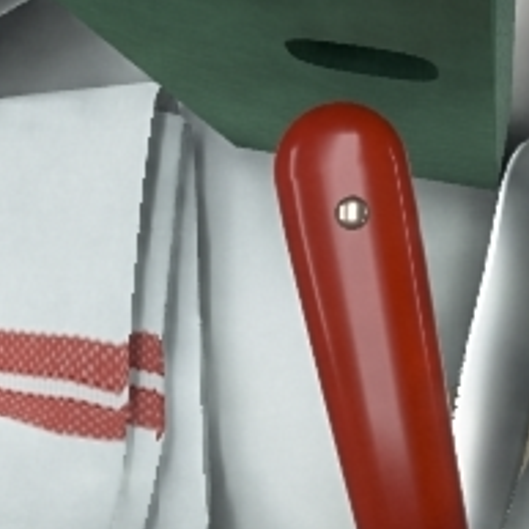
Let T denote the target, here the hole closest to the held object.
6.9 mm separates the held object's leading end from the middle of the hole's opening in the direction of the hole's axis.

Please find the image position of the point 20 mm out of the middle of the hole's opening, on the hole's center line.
(332, 194)

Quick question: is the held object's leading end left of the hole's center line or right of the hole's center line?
left

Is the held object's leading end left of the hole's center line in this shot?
yes

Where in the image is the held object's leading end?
(328, 105)

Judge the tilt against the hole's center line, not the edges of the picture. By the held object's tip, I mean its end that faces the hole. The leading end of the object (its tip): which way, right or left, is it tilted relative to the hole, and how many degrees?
Left, 22.6°

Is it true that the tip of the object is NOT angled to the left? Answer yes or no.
no

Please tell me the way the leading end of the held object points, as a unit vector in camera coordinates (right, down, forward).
[-0.20, -0.96, 0.19]

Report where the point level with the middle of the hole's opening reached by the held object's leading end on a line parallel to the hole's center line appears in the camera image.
(338, 60)
